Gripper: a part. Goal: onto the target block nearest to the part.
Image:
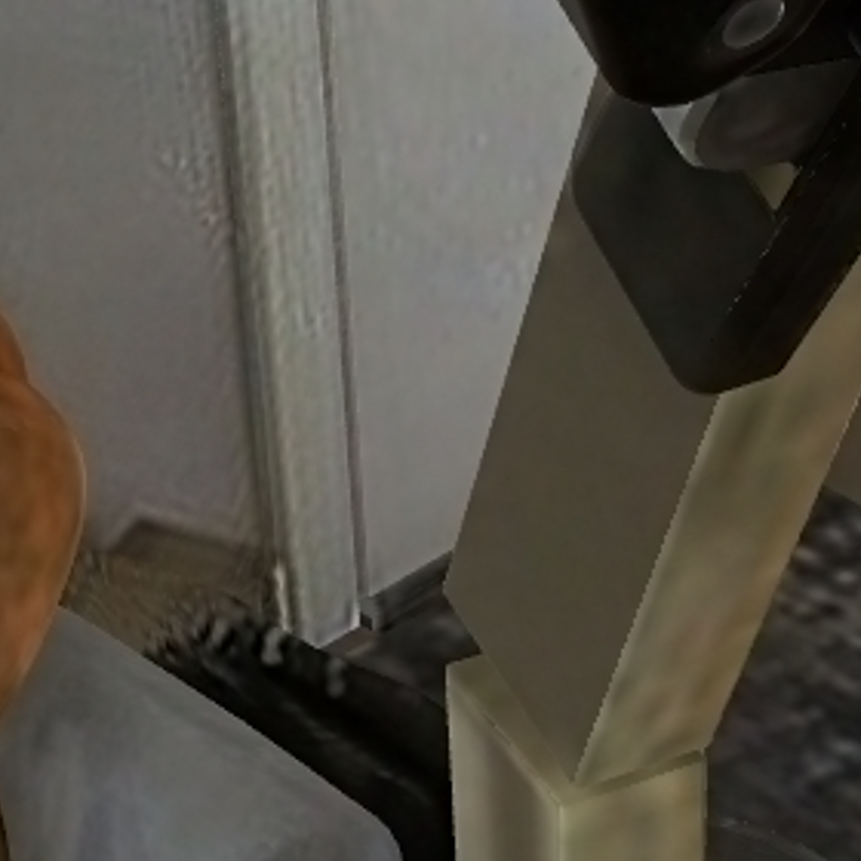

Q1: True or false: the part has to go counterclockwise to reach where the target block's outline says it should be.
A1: False.
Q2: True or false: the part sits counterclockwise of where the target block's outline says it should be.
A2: True.
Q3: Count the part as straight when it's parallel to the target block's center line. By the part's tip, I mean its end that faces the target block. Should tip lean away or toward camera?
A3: toward
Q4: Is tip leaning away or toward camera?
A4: away
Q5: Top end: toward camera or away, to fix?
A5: away
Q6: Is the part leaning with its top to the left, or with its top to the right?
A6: Top to the right
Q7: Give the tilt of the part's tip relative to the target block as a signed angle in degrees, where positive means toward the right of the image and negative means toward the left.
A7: -15°
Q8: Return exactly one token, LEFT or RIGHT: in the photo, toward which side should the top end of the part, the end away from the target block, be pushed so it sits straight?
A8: LEFT
